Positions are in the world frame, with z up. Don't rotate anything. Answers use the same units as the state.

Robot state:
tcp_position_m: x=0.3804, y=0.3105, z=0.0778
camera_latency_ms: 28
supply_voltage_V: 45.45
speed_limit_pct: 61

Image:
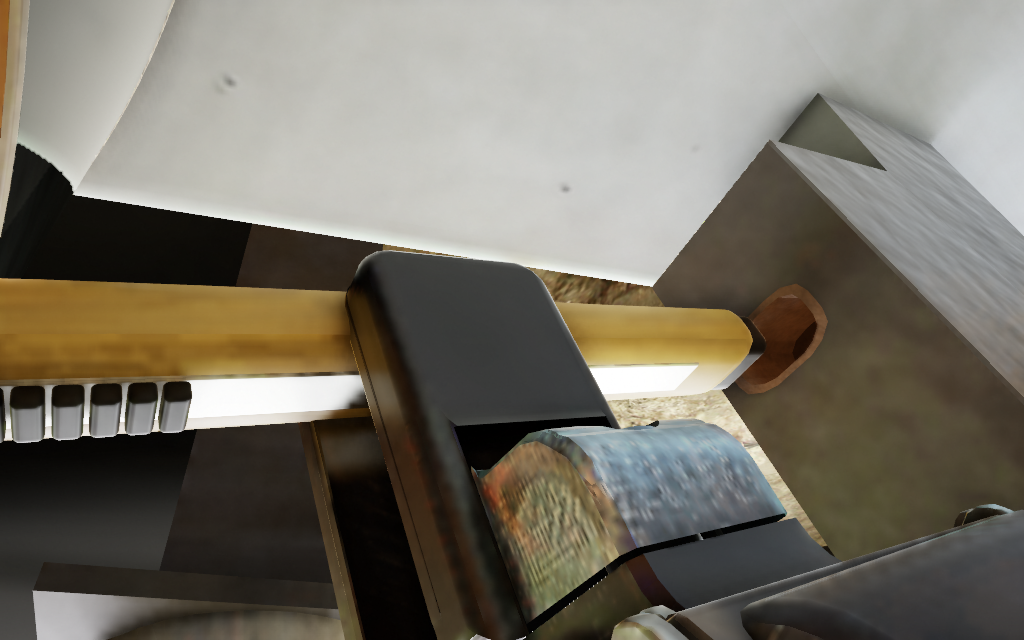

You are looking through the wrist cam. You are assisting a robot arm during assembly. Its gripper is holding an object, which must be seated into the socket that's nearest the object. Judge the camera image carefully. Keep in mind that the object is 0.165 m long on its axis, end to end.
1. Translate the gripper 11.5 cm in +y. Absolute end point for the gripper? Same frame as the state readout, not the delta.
x=0.3804, y=0.4255, z=0.0778
